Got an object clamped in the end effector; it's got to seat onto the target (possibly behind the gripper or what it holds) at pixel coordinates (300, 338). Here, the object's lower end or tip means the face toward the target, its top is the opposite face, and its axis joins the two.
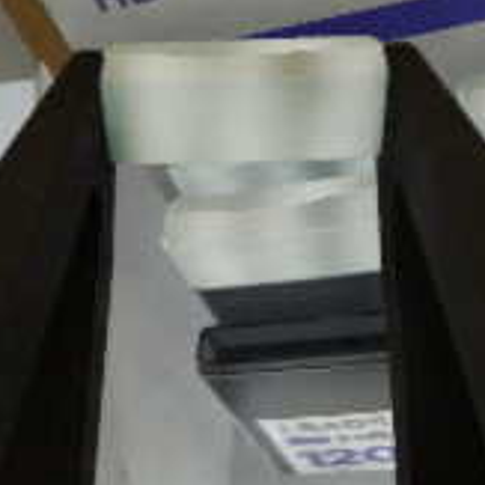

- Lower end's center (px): (245, 141)
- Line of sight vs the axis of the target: 30°
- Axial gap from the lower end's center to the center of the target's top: 32.6 mm
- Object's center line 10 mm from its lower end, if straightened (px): (219, 85)
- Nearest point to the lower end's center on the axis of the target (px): (232, 207)
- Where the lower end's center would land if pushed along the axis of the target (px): (308, 280)
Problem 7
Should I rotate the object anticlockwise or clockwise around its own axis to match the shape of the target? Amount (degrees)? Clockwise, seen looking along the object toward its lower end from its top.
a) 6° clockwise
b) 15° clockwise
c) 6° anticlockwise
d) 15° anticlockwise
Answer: a
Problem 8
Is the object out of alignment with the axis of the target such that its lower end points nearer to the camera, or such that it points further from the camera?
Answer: Nearer
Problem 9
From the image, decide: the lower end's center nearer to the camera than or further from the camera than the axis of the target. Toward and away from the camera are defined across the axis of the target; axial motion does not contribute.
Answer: Further
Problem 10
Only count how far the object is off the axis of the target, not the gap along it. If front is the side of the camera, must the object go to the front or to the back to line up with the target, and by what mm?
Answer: To the front, 8.3 mm.
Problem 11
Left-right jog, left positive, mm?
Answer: 4.5 mm
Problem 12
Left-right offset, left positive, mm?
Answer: -4.5 mm
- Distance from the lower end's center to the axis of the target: 9.4 mm
